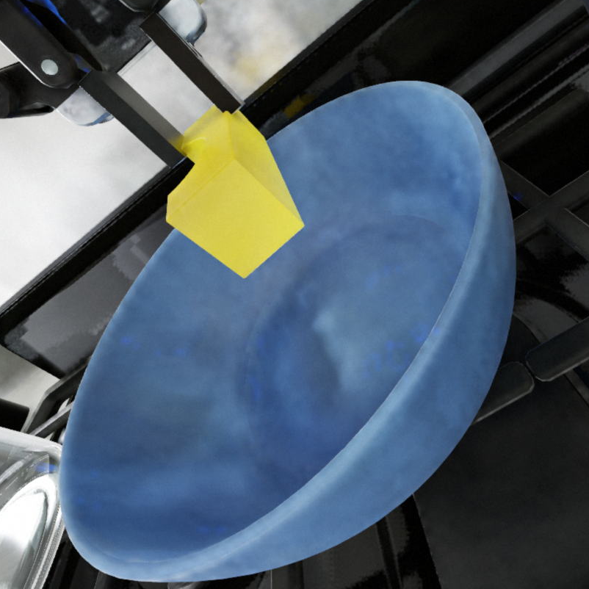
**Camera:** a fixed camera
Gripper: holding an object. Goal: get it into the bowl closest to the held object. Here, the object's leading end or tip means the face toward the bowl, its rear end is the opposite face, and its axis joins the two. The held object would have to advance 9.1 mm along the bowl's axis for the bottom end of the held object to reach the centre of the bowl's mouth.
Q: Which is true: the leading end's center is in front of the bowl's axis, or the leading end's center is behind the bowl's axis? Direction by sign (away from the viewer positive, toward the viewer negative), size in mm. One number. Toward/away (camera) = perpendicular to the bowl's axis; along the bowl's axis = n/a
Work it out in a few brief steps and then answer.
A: Leading end at (255, 190), bowl at (250, 241)
Gap along the axis ≈ 9.1 mm
Pushed straight in, it lands at (272, 206)
Its miss has a component of 8.0 px away from the viewer
Scale that way ≈ 1.11 px/mm
Offset = 8.0 / 1.11 = 7.2 mm
=> 7.2
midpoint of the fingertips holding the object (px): (210, 134)
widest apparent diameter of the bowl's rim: 572 px
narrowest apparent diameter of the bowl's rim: 265 px
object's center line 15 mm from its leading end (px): (223, 161)
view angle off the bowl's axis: 66 deg
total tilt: 0 deg
